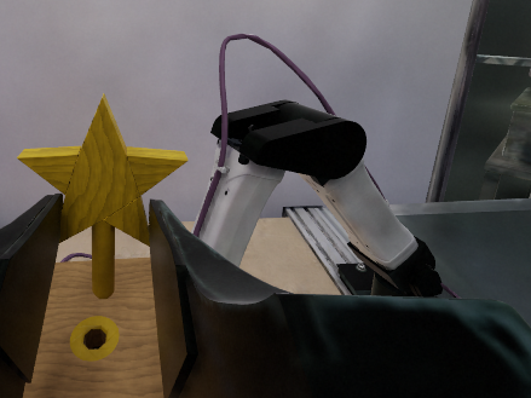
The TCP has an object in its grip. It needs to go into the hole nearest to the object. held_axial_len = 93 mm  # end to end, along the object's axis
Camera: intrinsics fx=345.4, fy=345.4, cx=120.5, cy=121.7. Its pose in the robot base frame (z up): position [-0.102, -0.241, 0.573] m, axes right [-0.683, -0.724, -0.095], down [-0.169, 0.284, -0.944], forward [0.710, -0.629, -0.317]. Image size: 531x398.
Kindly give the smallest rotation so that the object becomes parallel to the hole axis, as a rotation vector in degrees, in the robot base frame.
[-7, 2, 0]
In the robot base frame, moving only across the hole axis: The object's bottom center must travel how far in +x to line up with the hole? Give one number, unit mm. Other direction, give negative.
4.7
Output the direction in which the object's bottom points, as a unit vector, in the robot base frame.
[0.03, 0.12, -0.99]
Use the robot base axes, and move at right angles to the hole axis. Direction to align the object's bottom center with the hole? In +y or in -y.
+y
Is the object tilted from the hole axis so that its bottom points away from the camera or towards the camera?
Towards
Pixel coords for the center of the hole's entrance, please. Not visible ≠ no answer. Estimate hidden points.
[94, 337]
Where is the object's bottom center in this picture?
[103, 293]
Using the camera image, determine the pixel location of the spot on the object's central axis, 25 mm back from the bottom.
[103, 245]
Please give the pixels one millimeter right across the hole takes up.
2.1
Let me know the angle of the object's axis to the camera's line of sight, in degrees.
49
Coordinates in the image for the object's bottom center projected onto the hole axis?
[87, 294]
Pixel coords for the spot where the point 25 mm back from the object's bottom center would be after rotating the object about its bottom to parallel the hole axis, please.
[97, 248]
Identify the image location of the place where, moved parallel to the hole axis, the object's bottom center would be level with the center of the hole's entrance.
[109, 335]
